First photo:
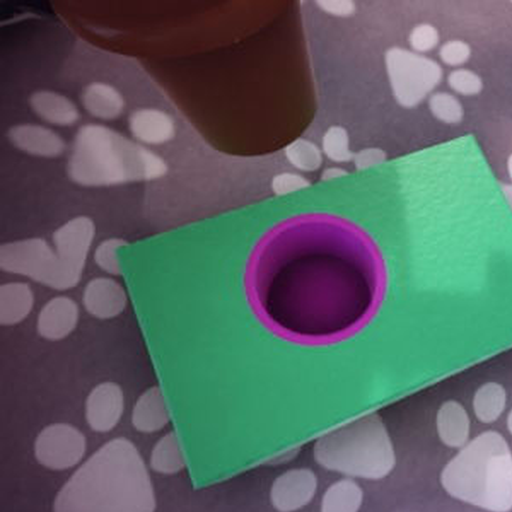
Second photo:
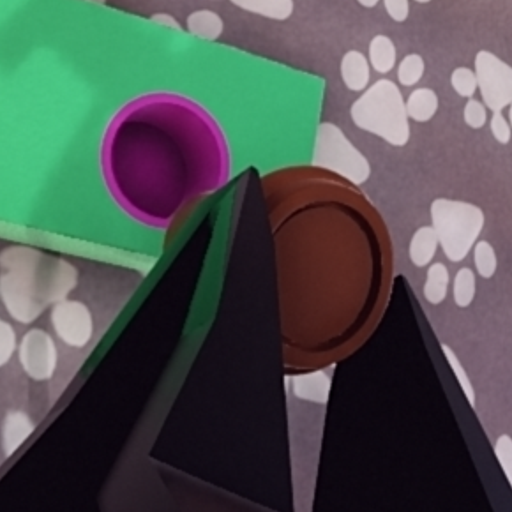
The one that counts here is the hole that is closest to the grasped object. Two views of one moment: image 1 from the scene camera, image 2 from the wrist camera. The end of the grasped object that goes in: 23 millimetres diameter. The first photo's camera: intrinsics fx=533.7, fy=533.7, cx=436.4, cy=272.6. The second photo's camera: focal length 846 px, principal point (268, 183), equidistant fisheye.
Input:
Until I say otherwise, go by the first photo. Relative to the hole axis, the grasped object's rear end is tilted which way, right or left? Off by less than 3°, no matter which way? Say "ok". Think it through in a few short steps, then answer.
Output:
Leading end at (258, 110)
20 mm back along its center line: (207, 3)
If it were straight, that would be at (237, 17)
The difference has a component of 28.2 px left
At about 8.31 px/mm, that's 28.2 / 8.31 = 3.4 mm
Its rear end leans asin(3.4 / 20) = 10° that way, so its leading end points right
Answer: left
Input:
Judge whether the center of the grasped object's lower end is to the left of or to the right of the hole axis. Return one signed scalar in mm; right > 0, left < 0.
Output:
-5.1
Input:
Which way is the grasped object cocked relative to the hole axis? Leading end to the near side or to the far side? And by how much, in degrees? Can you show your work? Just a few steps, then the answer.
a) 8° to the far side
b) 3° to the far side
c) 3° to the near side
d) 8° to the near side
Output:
Leading end at (258, 110)
20 mm back along its center line: (207, 3)
If it were straight, that would be at (237, 17)
The difference has a component of 18.1 px to the far side
At about 6.45 px/mm, that's 18.1 / 6.45 = 2.8 mm
Its rear end leans asin(2.8 / 20) = 8° that way, so its leading end points to the near side
Answer: d
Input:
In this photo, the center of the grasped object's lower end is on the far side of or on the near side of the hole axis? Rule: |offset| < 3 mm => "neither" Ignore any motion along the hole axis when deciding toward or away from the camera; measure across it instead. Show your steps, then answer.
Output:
The first photo: leading end at (258, 110), hole at (317, 276)
The second photo: leading end at (211, 247), hole at (167, 159)
Let g be the gap along the axis, d the offset away from the first photo's camera, and s the offset to the right in the first photo
s ≈ -5.1 mm
In the first photo it looks 27.6 mm out along the axis: 0.3 g + 0.95 d + 0.07 s = 27.6
In the second photo it looks 0.5 mm out along the axis: 0.38 g - 0.7 d - 0.6 s = 0.5
Solving: g = 30.0 mm, d = 20.0 mm
Answer: far side
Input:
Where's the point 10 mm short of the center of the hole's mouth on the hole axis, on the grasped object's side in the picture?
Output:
(315, 261)
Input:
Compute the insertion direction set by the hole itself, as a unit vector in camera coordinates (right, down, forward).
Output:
[-0.18, 0.31, 0.94]
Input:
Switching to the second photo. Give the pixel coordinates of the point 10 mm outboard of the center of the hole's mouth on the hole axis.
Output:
(184, 151)
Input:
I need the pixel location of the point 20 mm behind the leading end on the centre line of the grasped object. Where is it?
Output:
(275, 265)
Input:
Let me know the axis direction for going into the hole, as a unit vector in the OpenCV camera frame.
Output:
[-0.46, 0.14, 0.88]
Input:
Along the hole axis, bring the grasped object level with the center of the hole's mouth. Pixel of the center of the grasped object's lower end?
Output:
(153, 257)
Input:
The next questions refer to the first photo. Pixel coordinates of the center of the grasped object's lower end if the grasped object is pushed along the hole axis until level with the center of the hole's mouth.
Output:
(277, 193)
